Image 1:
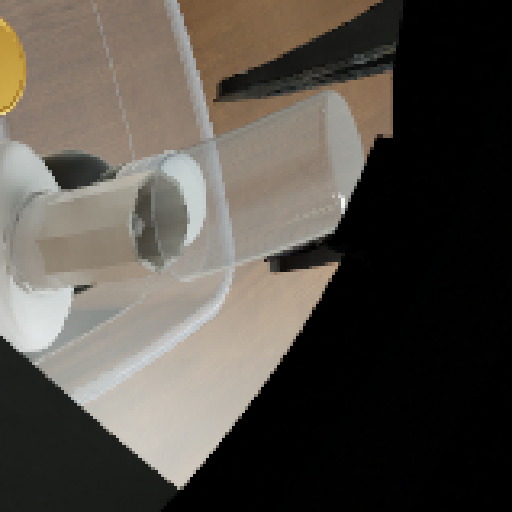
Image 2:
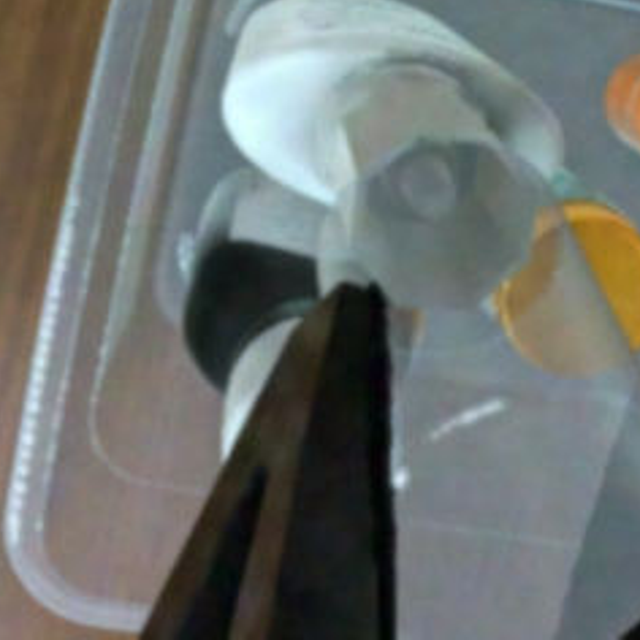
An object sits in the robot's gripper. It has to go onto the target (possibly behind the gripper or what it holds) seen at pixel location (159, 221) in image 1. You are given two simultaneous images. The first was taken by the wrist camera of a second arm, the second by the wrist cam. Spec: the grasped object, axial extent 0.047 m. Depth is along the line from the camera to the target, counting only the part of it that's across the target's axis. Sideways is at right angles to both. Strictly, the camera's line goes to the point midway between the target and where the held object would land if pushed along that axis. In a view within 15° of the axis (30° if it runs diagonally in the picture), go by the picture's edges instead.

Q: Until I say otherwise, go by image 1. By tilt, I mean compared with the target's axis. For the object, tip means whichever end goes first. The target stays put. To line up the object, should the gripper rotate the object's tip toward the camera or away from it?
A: Rotate the tip 11° away from the camera.

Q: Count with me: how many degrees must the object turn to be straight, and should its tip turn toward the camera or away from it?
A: 11 degrees, away from the camera.

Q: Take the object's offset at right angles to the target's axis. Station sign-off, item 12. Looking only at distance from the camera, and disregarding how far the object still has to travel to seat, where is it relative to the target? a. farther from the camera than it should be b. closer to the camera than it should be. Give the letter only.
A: a

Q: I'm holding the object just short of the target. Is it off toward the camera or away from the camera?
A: It's off away from the camera.

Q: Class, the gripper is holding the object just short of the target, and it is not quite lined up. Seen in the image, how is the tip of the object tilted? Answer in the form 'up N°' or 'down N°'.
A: down 5°

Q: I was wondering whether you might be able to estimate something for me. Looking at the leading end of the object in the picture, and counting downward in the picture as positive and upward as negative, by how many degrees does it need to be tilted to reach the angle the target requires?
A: -5°
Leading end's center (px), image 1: (182, 217)
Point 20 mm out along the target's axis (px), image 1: (220, 207)
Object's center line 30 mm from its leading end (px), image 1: (285, 178)
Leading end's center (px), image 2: (442, 250)
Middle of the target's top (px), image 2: (445, 219)
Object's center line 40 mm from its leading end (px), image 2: (514, 488)
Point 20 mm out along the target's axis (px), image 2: (473, 275)
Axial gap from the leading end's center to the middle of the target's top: 5.7 mm
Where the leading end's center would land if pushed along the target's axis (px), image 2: (435, 235)
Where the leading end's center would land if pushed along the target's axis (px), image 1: (165, 220)

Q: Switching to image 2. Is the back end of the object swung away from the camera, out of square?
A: Yes

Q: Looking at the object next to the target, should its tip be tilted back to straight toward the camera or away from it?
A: Its tip should be tilted back away from the camera.
